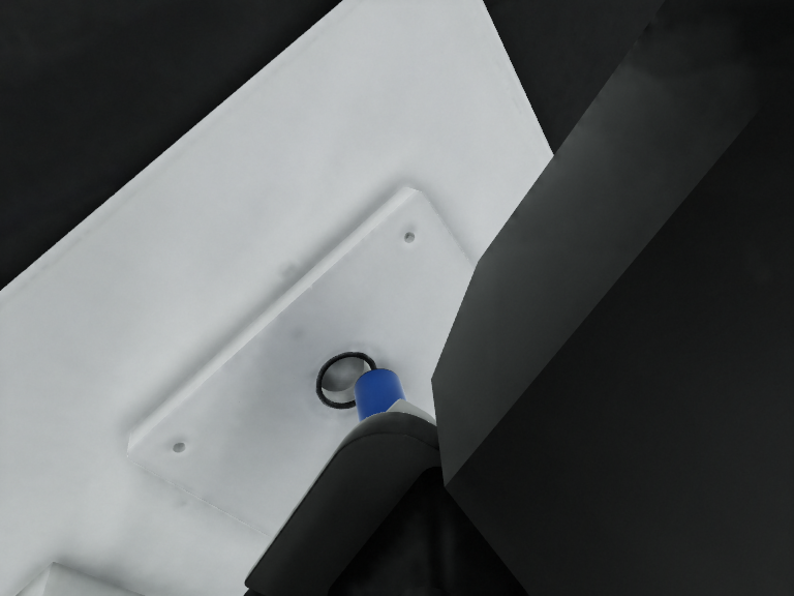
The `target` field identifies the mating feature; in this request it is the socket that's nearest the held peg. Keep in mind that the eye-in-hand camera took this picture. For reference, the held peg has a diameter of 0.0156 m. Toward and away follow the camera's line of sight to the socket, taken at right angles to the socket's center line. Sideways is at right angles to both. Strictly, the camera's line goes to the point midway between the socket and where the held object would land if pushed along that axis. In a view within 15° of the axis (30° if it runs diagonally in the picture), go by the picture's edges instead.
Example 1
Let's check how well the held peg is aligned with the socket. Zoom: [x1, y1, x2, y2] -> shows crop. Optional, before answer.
[280, 290, 470, 480]
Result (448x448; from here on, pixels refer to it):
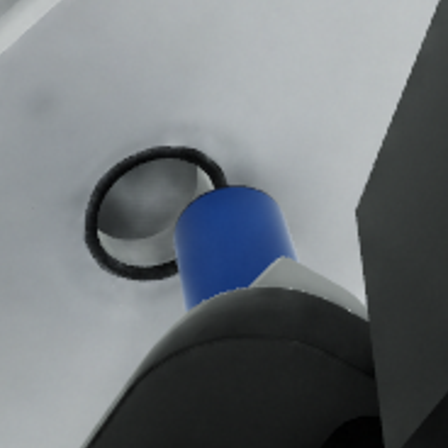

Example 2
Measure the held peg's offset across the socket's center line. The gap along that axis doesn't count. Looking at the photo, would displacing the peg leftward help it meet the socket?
Yes

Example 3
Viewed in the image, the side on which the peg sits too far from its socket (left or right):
Right

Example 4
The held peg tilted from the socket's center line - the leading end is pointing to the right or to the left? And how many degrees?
Right, 13°

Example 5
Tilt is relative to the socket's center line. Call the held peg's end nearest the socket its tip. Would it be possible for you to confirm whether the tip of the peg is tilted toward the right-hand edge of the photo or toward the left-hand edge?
It is tilted toward the right-hand edge.

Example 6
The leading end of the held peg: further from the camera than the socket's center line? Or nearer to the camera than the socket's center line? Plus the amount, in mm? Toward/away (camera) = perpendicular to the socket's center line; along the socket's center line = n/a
Further, 7.2 mm

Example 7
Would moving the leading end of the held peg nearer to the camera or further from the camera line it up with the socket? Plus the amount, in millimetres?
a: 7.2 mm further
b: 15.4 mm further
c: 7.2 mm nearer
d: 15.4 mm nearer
c
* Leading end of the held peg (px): (229, 230)
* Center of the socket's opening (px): (158, 214)
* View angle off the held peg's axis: 38°
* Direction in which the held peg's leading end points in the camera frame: [-0.19, -0.44, 0.88]
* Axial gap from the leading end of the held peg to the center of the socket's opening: 2.4 mm
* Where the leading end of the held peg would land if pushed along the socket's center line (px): (223, 221)
